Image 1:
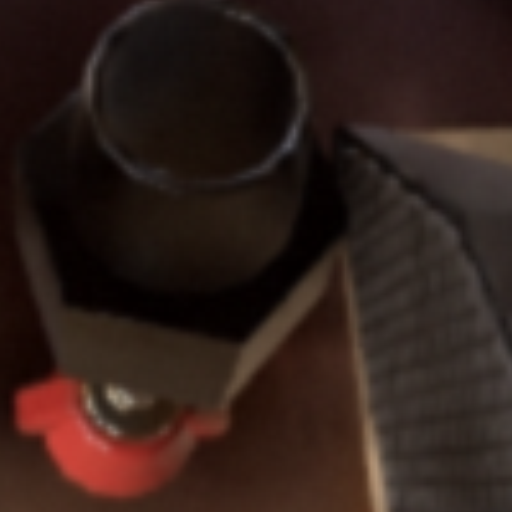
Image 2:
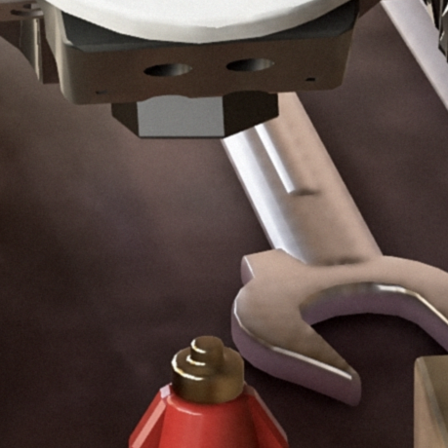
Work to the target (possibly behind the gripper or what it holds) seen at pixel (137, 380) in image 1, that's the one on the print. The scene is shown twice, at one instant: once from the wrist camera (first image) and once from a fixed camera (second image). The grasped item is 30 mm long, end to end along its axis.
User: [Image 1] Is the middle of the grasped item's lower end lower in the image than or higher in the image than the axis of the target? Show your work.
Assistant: Leading end at (165, 267), target at (137, 380)
Gap along the axis ≈ 35.8 mm
Pushed straight on, it lands at (126, 356)
Its miss has a component of 23.3 px toward the top of the picture
Scale that way ≈ 9.72 px/mm
Offset = 23.3 / 9.72 = 2.4 mm
Final answer: higher

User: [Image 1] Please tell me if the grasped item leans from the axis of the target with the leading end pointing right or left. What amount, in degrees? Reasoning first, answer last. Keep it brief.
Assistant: Leading end at (165, 267)
30 mm back along its center line: (201, 88)
If it were straight, that would be at (220, 142)
The difference has a component of 17.5 px left
At about 15.85 px/mm, that's 17.5 / 15.85 = 1.1 mm
Its back end leans asin(1.1 / 30) = 2° that way, so its leading end points right
Final answer: right, 2 degrees

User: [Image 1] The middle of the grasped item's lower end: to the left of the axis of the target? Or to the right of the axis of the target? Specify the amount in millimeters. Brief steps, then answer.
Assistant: Leading end at (165, 267), target at (137, 380)
Gap along the axis ≈ 35.8 mm
Pushed straight on, it lands at (126, 356)
Its miss has a component of 11.2 px left
Scale that way ≈ 9.63 px/mm
Offset = 11.2 / 9.63 = 1.2 mm
Final answer: left, 1.2 mm

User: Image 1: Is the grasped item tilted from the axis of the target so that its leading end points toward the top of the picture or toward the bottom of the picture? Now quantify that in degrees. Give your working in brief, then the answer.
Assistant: Leading end at (165, 267)
30 mm back along its center line: (201, 88)
If it were straight, that would be at (220, 142)
The difference has a component of 54.9 px toward the top of the picture
At about 14.95 px/mm, that's 54.9 / 14.95 = 3.7 mm
Its back end leans asin(3.7 / 30) = 7° that way, so its leading end points toward the bottom of the picture
Final answer: down, 7 degrees
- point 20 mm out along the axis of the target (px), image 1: (159, 338)
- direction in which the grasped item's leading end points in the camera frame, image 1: [-0.04, 0.51, 0.86]
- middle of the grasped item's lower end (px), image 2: (195, 117)
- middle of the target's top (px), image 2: (206, 341)
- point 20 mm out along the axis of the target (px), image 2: (205, 221)
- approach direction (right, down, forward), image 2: [0.03, 0.92, 0.40]
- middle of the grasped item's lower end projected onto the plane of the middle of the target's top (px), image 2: (198, 334)

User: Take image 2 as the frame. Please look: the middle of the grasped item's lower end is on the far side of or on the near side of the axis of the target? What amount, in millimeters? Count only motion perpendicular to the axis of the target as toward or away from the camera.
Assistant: far side, 2.4 mm

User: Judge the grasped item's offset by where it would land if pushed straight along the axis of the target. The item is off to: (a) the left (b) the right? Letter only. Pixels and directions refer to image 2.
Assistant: a

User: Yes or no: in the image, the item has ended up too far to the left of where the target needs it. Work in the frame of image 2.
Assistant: Yes

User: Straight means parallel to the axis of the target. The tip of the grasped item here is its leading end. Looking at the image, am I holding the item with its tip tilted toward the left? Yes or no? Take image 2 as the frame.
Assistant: No

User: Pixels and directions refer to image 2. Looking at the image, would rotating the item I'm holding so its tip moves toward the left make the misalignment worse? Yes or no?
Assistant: No
